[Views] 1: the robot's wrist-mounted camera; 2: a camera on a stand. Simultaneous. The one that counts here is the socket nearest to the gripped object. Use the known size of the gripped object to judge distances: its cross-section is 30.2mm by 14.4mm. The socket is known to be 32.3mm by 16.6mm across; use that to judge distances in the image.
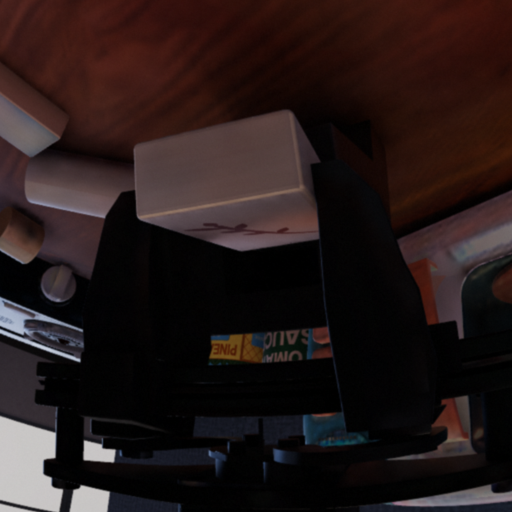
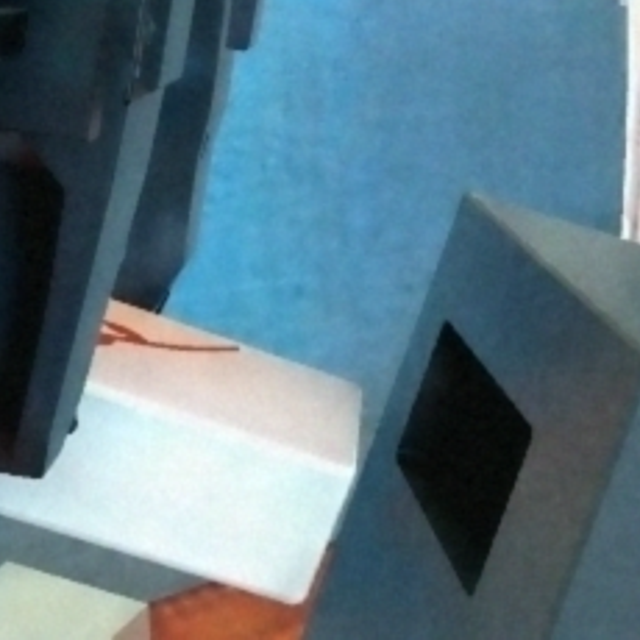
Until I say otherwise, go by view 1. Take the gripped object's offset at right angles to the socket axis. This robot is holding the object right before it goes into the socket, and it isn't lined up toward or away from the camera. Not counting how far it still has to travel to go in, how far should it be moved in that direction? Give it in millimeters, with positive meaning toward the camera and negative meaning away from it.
-6 mm

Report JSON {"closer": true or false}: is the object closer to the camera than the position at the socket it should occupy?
{"closer": true}

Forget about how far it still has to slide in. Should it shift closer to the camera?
No

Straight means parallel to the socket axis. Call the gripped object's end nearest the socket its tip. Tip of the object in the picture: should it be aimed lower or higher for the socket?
higher

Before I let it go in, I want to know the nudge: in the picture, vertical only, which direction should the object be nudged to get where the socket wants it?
Down

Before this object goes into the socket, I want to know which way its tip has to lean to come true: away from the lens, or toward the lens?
Toward the lens

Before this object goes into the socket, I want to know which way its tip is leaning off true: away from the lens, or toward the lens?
Away from the lens

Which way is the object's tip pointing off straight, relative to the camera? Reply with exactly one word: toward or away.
away
